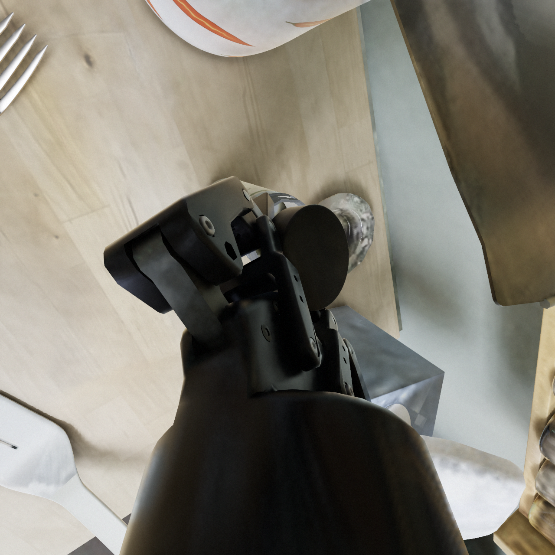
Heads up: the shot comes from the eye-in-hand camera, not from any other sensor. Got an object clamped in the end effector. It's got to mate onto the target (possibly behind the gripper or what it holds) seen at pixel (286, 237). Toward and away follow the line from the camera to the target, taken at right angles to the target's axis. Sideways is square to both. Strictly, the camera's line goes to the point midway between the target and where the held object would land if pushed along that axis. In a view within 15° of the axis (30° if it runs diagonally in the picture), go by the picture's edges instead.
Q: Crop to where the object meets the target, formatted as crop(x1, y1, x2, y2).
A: crop(160, 140, 380, 360)
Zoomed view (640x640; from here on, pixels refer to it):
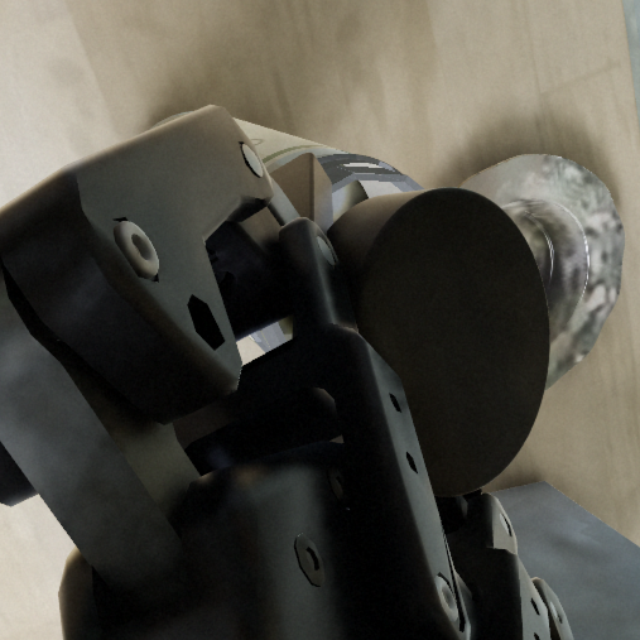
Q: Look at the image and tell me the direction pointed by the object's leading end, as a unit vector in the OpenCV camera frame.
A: [-0.68, -0.04, 0.73]
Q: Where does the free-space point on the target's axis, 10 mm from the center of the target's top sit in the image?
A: x=393, y=295
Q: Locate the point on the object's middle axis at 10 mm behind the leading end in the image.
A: x=445, y=342
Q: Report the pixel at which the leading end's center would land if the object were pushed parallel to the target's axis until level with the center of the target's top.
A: x=330, y=301
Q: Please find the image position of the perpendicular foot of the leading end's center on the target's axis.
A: x=444, y=322
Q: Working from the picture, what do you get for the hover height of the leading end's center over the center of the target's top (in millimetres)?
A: 28.4 mm
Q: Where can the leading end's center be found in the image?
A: x=401, y=342
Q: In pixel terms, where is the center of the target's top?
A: x=369, y=283
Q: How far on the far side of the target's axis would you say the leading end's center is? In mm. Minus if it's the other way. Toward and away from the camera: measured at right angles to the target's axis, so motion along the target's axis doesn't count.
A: -5.8
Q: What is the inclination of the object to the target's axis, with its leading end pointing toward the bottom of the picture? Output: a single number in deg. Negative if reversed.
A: 21
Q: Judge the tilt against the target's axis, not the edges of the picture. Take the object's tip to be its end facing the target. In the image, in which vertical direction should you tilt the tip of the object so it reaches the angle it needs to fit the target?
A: Up
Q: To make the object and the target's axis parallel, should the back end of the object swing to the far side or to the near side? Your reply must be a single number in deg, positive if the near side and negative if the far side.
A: 9
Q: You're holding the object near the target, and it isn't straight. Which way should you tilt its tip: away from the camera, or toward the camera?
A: away
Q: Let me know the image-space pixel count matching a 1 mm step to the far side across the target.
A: 4.3
